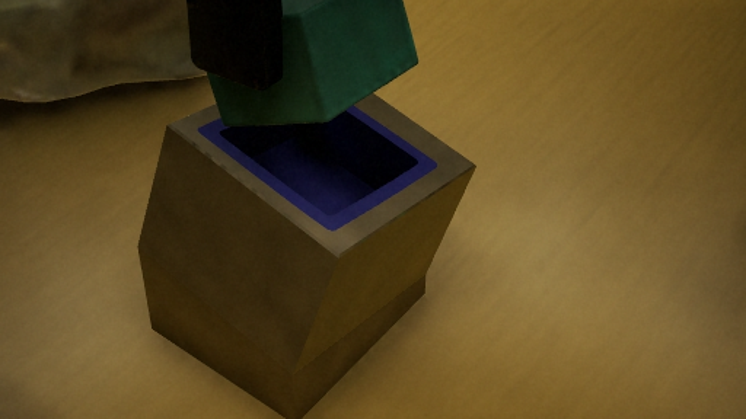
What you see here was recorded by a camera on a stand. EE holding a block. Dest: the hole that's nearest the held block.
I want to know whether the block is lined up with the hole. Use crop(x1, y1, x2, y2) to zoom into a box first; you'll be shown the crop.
crop(90, 0, 460, 370)
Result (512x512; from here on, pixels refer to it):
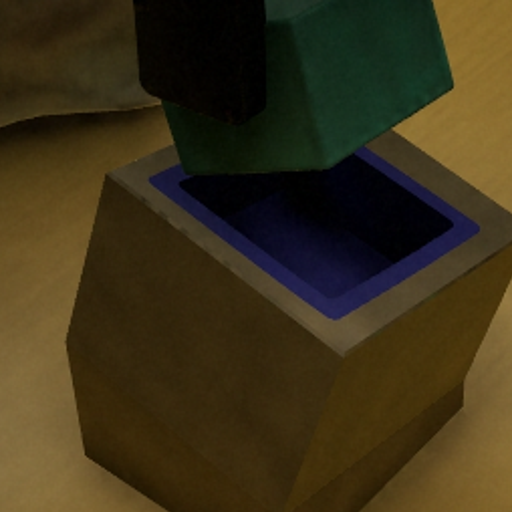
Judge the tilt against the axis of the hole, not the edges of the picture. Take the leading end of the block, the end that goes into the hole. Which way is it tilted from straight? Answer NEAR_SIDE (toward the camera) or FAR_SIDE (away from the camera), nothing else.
NEAR_SIDE
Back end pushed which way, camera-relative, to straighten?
Toward the camera.
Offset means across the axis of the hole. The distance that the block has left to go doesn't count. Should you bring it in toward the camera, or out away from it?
Out away from it
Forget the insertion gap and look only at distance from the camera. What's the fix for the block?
Move it away from the camera.
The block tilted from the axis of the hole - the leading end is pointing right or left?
Right
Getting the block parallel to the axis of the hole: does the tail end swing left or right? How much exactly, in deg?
Right, 34°
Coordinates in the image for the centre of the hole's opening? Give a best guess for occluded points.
(320, 205)
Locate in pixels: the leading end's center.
(321, 136)
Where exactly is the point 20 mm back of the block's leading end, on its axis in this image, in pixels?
(288, 23)
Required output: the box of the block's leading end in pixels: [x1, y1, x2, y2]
[186, 94, 455, 179]
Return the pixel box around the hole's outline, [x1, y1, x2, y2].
[175, 120, 457, 303]
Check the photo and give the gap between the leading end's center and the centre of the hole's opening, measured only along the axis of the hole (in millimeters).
14.9 mm
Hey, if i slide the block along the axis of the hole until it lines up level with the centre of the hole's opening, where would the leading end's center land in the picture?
(297, 204)
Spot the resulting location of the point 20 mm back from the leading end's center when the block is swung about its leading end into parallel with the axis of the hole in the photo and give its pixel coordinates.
(354, 37)
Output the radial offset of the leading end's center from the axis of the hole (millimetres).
4.3 mm
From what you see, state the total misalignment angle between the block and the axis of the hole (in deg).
35°
